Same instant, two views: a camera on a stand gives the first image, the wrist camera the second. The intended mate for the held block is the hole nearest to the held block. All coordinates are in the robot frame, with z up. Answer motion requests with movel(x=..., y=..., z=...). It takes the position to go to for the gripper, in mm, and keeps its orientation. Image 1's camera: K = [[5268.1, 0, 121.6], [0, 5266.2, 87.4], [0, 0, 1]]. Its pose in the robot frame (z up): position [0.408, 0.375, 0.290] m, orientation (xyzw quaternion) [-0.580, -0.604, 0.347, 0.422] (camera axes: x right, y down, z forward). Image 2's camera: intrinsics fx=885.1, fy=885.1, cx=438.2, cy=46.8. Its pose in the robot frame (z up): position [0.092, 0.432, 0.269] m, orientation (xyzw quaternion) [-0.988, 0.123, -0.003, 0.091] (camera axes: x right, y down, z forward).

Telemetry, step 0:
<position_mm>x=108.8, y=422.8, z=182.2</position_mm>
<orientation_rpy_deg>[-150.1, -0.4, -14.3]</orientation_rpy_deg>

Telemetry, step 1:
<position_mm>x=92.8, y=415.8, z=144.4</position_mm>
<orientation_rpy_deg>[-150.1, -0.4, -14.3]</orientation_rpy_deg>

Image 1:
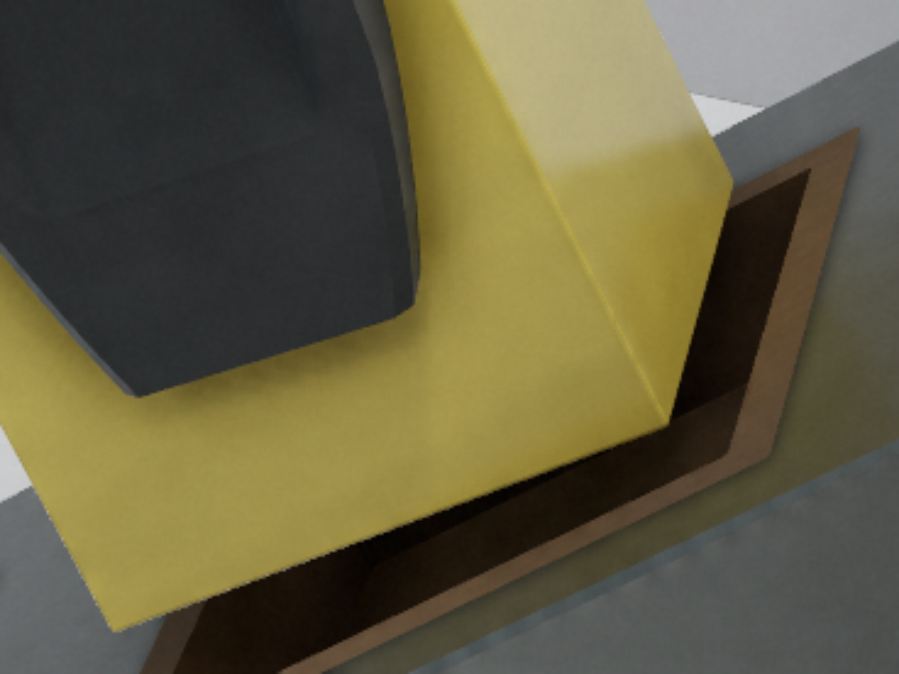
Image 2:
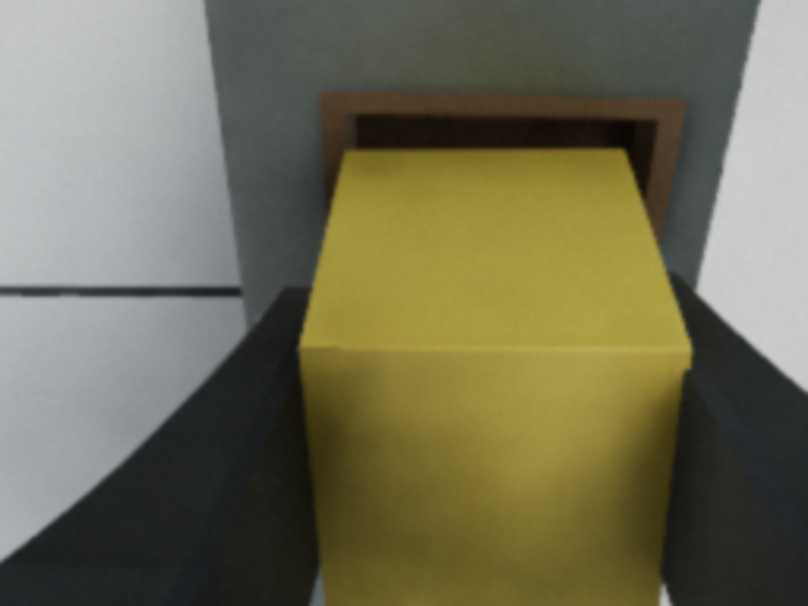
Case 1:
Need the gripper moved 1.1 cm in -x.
movel(x=81.8, y=415.8, z=144.4)
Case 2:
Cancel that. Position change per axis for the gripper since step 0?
x=-16.0, y=-7.0, z=-37.8
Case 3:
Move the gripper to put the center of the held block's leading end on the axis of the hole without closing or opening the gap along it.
movel(x=94.9, y=417.0, z=145.9)
